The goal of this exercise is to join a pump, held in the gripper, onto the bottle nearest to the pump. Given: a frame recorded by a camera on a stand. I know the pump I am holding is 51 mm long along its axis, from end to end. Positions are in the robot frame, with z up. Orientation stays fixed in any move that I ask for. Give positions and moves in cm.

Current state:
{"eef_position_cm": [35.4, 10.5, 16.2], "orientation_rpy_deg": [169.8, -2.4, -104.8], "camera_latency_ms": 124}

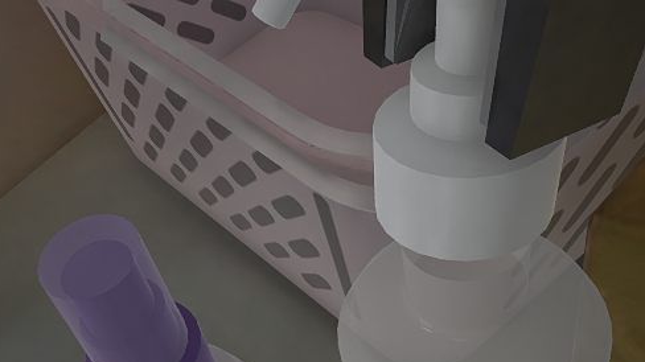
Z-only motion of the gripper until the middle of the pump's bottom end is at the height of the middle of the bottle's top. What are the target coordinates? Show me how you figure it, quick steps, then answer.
Now at [35.4, 10.5, 16.2]
Move by [0.0, 0.0, -1.9]
x: 35.4 + 0.0 = 35.4
y: 10.5 + 0.0 = 10.5
z: 16.2 - 1.9 = 14.3
So: [35.4, 10.5, 14.3]
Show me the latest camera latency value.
124 ms
